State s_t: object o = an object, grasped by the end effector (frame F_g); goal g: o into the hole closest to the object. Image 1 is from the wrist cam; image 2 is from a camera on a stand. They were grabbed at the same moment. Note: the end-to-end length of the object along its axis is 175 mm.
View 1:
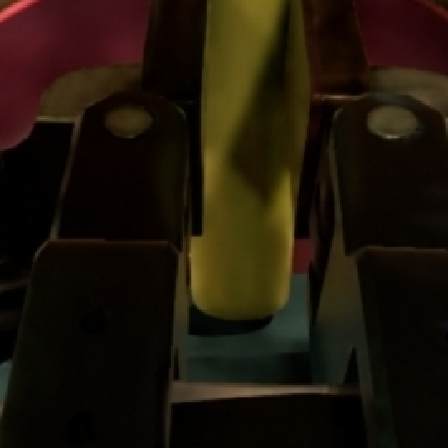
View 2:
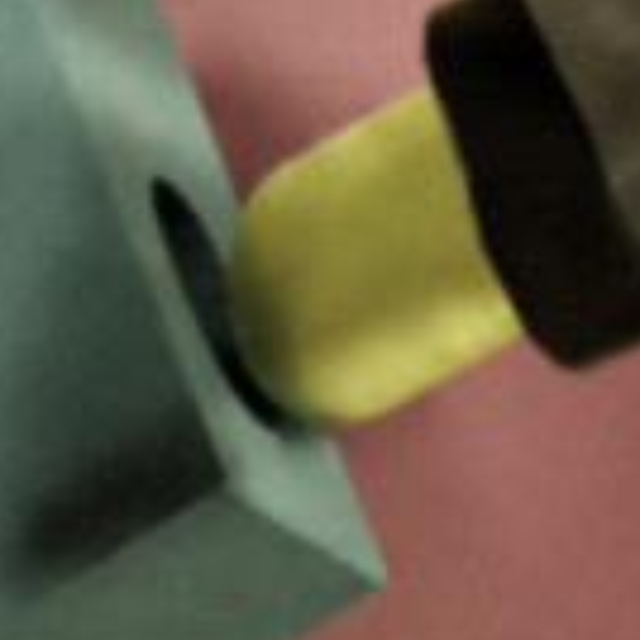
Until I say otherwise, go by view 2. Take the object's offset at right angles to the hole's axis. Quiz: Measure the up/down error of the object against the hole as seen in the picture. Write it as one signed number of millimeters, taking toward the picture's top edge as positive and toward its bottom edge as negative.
-3 mm
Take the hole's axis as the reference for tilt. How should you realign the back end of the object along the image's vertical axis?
Tilt it up
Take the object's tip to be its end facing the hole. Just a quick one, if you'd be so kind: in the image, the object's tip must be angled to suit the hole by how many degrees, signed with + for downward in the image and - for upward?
+3.0°
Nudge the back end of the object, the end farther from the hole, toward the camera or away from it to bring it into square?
Away from it
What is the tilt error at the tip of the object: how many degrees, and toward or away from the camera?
6.2° away from the camera
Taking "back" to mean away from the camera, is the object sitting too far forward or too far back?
too far forward
